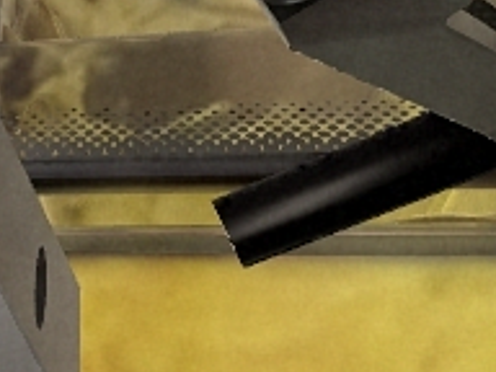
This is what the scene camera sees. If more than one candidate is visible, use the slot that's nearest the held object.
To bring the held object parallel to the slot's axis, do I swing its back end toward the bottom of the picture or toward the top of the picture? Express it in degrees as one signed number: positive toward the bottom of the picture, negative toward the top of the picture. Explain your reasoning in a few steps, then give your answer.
Leading end at [226, 233]
30 mm back along its center line: [431, 152]
If it were straight, that would be at [447, 188]
The difference has a component of 39.3 px toward the top of the picture
At about 6.95 px/mm, that's 39.3 / 6.95 = 5.7 mm
Its back end leans asin(5.7 / 30) = 11° that way, so its leading end points toward the bottom of the picture
Answer: 11
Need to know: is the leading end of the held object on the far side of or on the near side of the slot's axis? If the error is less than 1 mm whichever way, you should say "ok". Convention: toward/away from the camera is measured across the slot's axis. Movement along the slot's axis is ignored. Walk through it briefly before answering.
Leading end at [226, 233], slot at [40, 286]
Gap along the axis ≈ 29.1 mm
Pushed straight in, it lands at [41, 271]
Its miss has a component of 3.9 px to the far side
Scale that way ≈ 1.56 px/mm
Offset = 3.9 / 1.56 = 2.5 mm
Answer: far side
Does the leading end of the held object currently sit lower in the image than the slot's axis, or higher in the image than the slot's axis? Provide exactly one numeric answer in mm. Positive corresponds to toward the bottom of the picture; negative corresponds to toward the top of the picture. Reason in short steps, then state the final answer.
Leading end at [226, 233], slot at [40, 286]
Gap along the axis ≈ 29.1 mm
Pushed straight in, it lands at [41, 271]
Its miss has a component of 14.6 px toward the top of the picture
Scale that way ≈ 6.13 px/mm
Offset = 14.6 / 6.13 = 2.4 mm
Answer: -2.4
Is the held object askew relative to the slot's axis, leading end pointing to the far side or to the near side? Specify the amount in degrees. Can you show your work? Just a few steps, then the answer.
If it were straight, the held object would be seen about 84° from end-on
It's seen about 92° from end-on
Its back end leans 92 - 84 = 8° to the far side, so its leading end points to the near side
Answer: near side, 8°
